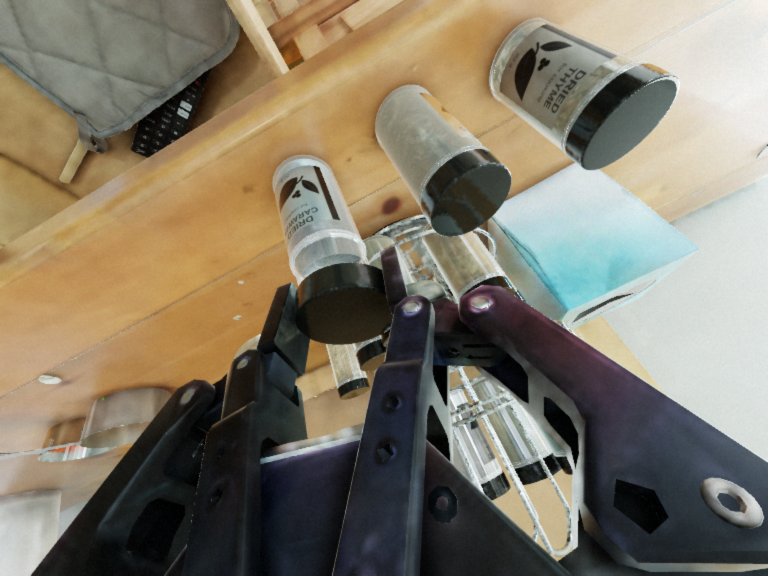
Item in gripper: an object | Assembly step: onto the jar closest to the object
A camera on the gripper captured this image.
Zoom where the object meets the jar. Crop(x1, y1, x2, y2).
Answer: crop(200, 160, 430, 390)
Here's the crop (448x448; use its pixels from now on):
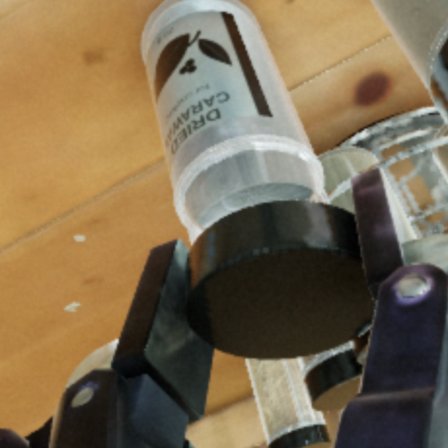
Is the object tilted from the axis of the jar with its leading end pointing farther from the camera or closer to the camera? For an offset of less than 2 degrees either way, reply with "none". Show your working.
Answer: Leading end at [285, 266]
10 mm back along its center line: [290, 302]
If it were straight, that would be at [298, 302]
The difference has a component of 2.3 px closer to the camera
At about 2.11 px/mm, that's 2.3 / 2.11 = 1.1 mm
Its tail end leans asin(1.1 / 10) = 6° that way, so its leading end points farther from the camera
Answer: farther
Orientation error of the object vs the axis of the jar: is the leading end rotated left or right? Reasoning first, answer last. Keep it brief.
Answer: Leading end at [285, 266]
10 mm back along its center line: [290, 302]
If it were straight, that would be at [298, 302]
The difference has a component of 7.5 px left
At about 4.58 px/mm, that's 7.5 / 4.58 = 1.6 mm
Its tail end leans asin(1.6 / 10) = 9° that way, so its leading end points right
Answer: right
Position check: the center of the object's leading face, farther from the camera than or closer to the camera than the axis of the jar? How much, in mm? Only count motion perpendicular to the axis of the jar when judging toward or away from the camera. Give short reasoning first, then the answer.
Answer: Leading end at [285, 266], jar at [263, 229]
Gap along the axis ≈ 24.2 mm
Pushed straight on, it lands at [260, 189]
Its miss has a component of 38.5 px closer to the camera
Scale that way ≈ 2.33 px/mm
Offset = 38.5 / 2.33 = 16.5 mm
Answer: closer, 16.5 mm
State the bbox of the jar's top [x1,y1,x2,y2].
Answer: [190, 179, 331, 270]
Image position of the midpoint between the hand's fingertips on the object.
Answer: [282, 236]
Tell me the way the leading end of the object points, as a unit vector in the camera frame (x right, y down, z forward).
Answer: [-0.18, -0.77, 0.61]
